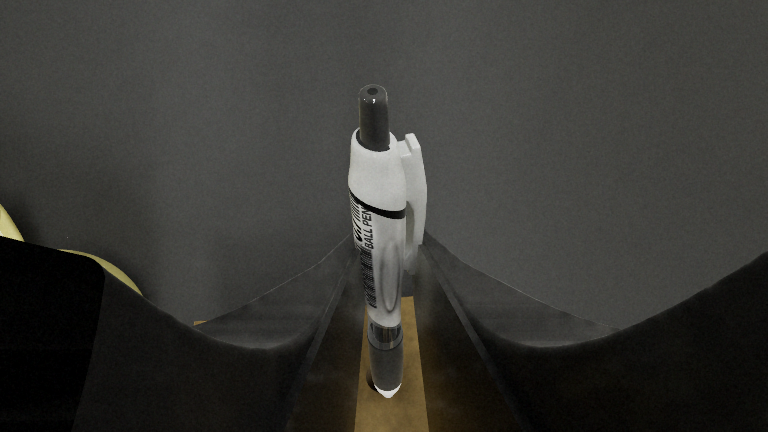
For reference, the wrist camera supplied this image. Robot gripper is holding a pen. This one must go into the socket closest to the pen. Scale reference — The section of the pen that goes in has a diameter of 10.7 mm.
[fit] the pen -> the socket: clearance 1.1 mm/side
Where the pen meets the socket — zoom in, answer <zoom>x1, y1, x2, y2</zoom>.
<zoom>320, 302, 450, 432</zoom>
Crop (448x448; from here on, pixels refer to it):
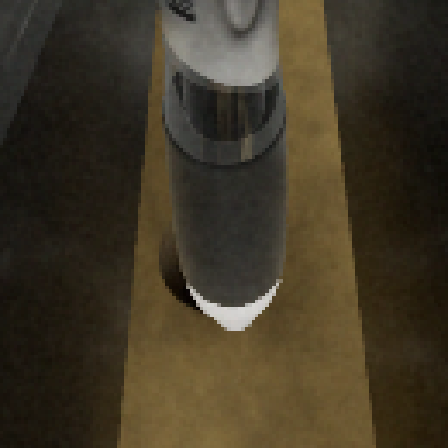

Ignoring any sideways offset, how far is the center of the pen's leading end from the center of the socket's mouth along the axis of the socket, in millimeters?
0.1 mm

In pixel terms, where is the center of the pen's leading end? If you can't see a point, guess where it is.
[235, 313]

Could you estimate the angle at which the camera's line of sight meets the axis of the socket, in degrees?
19.6

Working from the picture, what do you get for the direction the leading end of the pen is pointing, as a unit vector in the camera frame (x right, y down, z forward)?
[0.02, 0.61, 0.79]

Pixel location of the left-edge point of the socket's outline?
[158, 262]

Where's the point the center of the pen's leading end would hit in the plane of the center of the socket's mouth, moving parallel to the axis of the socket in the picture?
[235, 313]

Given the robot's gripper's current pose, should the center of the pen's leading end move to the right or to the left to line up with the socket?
Left

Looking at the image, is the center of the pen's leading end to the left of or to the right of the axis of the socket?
Right

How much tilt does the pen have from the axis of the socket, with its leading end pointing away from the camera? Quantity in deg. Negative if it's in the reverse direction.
0.4

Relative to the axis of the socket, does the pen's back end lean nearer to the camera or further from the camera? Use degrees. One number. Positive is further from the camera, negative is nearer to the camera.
-0.4

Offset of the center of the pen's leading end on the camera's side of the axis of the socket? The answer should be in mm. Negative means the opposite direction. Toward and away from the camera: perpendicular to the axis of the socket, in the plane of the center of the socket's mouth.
6.7

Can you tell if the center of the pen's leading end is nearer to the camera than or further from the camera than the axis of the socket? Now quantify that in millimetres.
6.7 mm nearer

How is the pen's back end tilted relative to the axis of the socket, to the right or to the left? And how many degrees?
1.2 degrees right

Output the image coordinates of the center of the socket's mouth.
[216, 254]

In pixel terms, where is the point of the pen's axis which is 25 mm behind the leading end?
[230, 231]

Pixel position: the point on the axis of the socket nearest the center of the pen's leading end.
[216, 254]
